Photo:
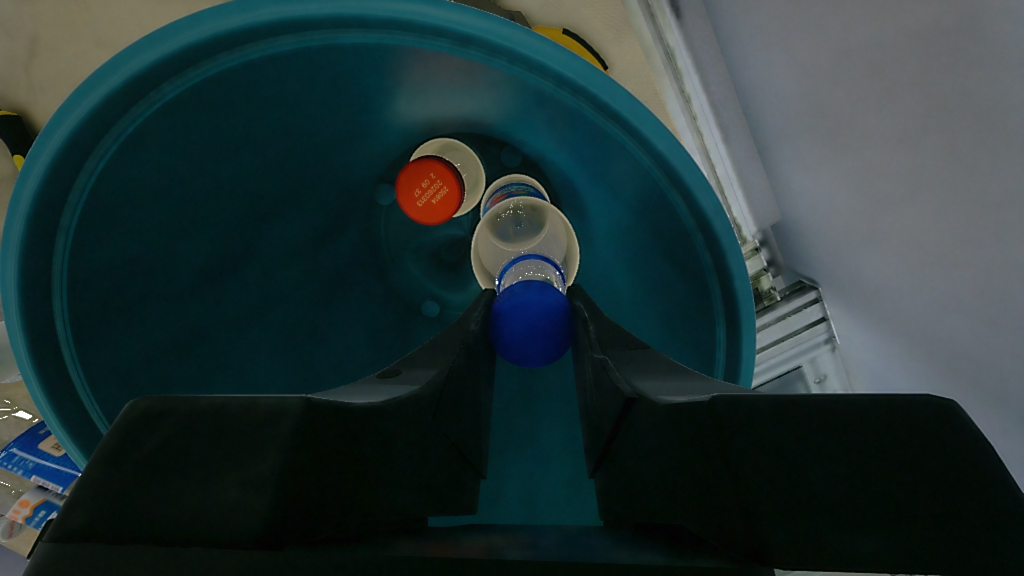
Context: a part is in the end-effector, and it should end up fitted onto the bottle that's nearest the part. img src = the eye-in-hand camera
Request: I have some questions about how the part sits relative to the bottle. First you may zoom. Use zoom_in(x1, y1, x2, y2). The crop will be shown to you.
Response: zoom_in(460, 240, 610, 390)
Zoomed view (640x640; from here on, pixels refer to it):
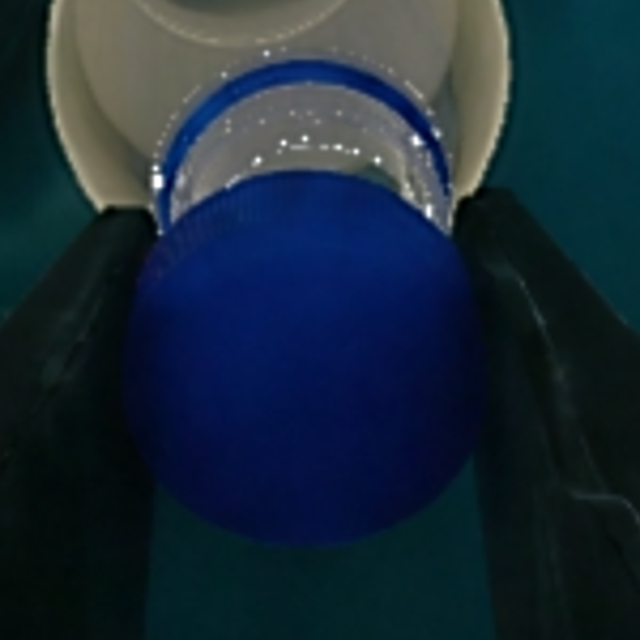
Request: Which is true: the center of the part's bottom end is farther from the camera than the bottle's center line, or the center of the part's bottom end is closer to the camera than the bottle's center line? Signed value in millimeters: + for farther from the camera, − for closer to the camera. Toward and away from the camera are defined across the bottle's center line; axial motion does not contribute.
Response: 0
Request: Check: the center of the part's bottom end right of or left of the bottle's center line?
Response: Left
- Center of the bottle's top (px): (315, 255)
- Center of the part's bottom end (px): (303, 329)
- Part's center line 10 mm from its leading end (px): (304, 384)
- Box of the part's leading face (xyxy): [131, 167, 477, 479]
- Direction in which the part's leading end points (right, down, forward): [0.04, -0.37, 0.93]
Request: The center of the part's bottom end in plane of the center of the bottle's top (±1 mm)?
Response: No
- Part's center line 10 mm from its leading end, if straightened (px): (312, 385)
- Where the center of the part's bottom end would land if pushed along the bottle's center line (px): (291, 261)
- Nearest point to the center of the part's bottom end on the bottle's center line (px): (328, 323)
